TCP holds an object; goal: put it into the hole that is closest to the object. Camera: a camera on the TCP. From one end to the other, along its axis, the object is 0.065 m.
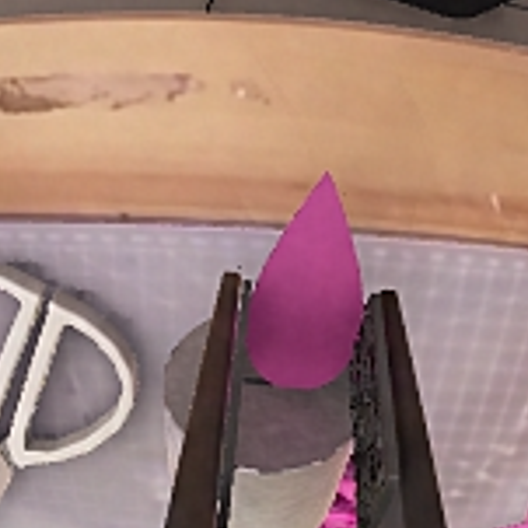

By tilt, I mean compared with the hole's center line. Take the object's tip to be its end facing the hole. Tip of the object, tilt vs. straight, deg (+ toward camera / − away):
2°
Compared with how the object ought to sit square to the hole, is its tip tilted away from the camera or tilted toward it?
Toward it
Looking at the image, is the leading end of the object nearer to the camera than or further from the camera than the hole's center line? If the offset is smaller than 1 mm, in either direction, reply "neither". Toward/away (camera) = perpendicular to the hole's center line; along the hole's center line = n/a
nearer
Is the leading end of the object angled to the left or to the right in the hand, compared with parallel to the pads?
right
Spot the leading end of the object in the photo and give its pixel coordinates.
[294, 387]
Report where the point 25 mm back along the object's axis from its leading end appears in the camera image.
[304, 319]
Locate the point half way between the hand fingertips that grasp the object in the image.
[303, 324]
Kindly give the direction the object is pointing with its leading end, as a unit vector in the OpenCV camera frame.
[-0.11, 0.65, 0.75]
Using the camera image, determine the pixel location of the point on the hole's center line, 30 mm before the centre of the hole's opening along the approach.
[276, 302]
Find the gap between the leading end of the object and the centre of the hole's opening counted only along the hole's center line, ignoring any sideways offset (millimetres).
2.6
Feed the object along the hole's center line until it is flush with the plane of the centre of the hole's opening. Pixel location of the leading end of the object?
[293, 393]
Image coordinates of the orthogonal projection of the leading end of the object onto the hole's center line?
[266, 376]
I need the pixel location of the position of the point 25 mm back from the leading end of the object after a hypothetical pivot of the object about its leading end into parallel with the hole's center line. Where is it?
[306, 321]
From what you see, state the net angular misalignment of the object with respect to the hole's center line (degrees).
2
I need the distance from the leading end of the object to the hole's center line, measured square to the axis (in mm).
7.6
